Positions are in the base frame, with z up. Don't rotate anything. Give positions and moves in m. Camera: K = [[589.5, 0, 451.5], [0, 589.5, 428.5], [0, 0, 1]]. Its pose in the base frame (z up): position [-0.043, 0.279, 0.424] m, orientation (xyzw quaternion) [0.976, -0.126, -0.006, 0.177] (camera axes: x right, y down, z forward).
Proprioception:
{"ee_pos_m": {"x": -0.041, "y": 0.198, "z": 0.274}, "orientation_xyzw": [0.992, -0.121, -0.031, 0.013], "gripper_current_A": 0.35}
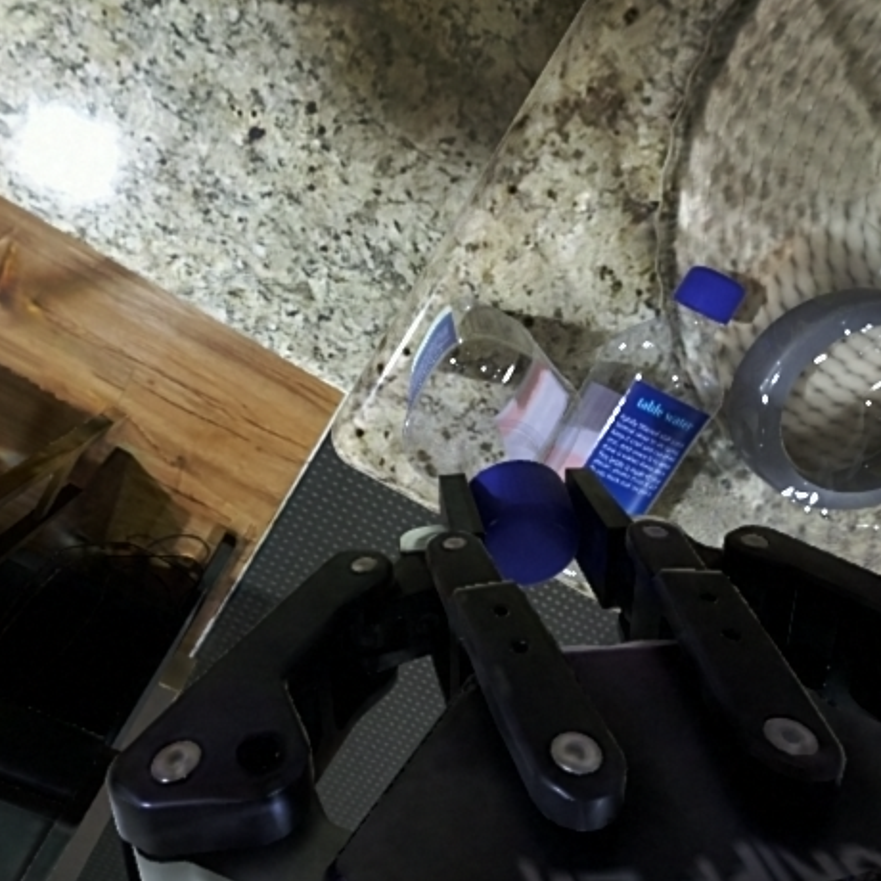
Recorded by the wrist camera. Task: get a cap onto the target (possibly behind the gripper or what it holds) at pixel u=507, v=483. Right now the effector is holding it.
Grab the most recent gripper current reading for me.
0.35 A

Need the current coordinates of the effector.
{"x": -0.041, "y": 0.198, "z": 0.274}

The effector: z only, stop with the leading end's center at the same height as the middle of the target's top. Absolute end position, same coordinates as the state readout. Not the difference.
{"x": -0.041, "y": 0.198, "z": 0.262}
